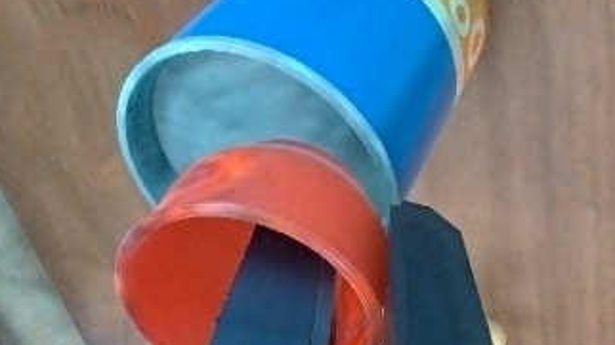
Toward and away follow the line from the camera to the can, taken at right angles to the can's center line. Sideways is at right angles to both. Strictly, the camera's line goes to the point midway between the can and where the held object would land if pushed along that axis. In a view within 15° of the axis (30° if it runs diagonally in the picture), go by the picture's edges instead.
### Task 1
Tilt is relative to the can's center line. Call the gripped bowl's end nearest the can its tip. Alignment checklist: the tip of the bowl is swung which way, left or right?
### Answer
left
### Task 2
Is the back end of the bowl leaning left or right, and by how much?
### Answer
Right, 7°
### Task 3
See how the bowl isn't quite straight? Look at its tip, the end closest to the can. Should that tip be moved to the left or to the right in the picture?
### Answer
Right
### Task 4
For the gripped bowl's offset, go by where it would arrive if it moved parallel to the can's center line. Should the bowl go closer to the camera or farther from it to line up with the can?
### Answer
Farther
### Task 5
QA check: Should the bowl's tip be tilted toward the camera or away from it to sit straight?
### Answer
The tip should be tilted 5° toward the camera.
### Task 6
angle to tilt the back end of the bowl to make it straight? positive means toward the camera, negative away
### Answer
-5°
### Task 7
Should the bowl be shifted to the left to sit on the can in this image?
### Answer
Yes
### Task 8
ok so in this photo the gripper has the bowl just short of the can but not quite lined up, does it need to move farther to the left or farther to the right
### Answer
farther to the left
